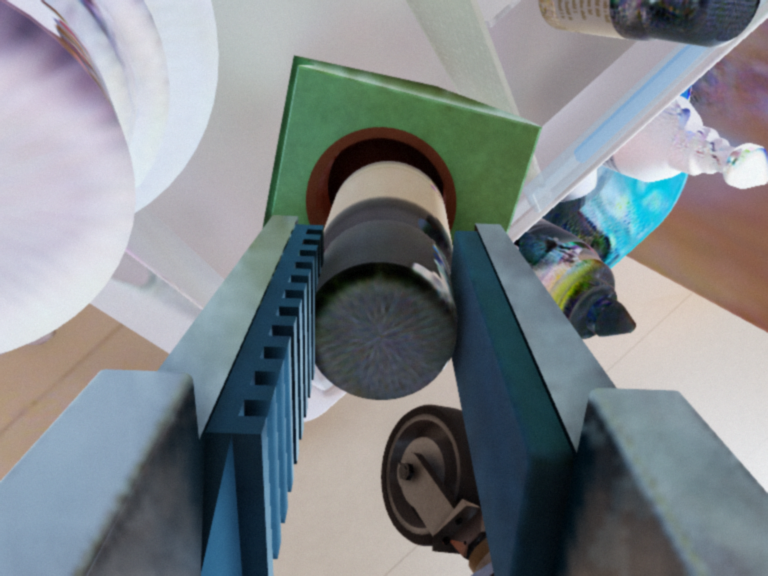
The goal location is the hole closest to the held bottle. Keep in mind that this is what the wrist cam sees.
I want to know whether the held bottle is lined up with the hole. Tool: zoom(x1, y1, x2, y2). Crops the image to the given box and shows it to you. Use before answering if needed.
zoom(260, 70, 580, 390)
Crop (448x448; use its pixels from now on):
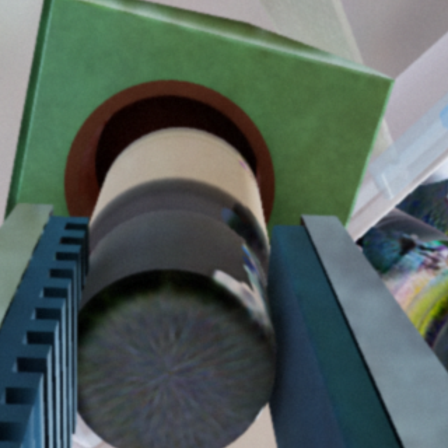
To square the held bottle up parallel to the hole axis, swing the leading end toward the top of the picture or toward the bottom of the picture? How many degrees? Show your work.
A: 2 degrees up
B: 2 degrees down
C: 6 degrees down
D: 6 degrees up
Leading end at (180, 204)
50 mm back along its center line: (170, 338)
If it were straight, that would be at (153, 320)
The difference has a component of 18.0 px toward the bottom of the picture
At about 9.38 px/mm, that's 18.0 / 9.38 = 1.9 mm
Its rear end leans asin(1.9 / 50) = 2° that way, so its leading end points toward the top of the picture
Final answer: B
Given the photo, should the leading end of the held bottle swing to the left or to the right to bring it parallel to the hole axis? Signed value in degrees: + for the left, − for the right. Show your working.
Leading end at (180, 204)
50 mm back along its center line: (170, 338)
If it were straight, that would be at (153, 320)
The difference has a component of 16.5 px to the right
At about 10.05 px/mm, that's 16.5 / 10.05 = 1.6 mm
Its rear end leans asin(1.6 / 50) = 2° that way, so its leading end points to the left
Final answer: -2
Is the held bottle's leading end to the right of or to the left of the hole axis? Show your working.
Leading end at (180, 204), hole at (168, 188)
Gap along the axis ≈ 2.8 mm
Pushed straight in, it lands at (181, 200)
Its miss has a component of 12.4 px to the right
Scale that way ≈ 6.36 px/mm
Offset = 12.4 / 6.36 = 1.9 mm
Final answer: Right
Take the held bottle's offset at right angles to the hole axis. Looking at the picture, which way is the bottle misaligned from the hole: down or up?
Down
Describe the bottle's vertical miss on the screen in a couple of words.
Too far down
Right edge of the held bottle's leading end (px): (259, 205)
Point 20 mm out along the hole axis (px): (159, 219)
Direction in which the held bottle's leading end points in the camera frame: [0.03, -0.38, 0.93]
